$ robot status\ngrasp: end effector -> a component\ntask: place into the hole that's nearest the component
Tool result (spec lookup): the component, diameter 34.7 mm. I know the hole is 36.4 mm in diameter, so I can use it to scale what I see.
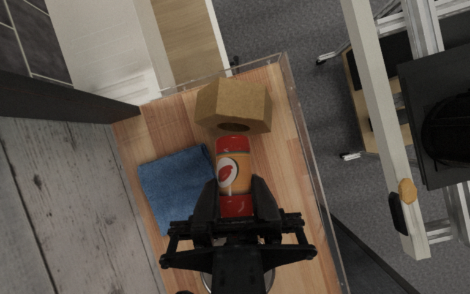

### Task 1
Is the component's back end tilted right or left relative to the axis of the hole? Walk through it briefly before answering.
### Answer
Leading end at (232, 137)
50 mm back along its center line: (235, 189)
If it were straight, that would be at (227, 189)
The difference has a component of 8.4 px right
At about 1.06 px/mm, that's 8.4 / 1.06 = 7.9 mm
Its back end leans asin(7.9 / 50) = 9° that way, so its leading end points left
So: Right
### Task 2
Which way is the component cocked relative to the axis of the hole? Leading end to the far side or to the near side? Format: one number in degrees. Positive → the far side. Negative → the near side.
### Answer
3
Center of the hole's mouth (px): (233, 127)
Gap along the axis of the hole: 14.7 mm
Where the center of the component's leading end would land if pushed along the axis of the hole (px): (233, 123)
